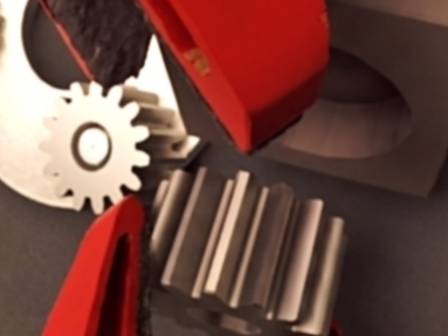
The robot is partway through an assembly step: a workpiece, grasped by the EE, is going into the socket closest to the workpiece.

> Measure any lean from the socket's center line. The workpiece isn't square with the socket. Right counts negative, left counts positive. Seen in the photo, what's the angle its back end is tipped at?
-3°

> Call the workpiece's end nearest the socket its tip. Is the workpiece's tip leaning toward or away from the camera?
It's leaning away from the camera.

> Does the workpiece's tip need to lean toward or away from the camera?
It needs to lean toward the camera.

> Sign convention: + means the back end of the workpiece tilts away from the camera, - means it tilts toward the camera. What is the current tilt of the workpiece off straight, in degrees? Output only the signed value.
-4

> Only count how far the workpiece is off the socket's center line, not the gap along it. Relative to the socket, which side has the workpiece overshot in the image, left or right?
Left

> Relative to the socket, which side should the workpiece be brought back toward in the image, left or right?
Right

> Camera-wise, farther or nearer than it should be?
Farther
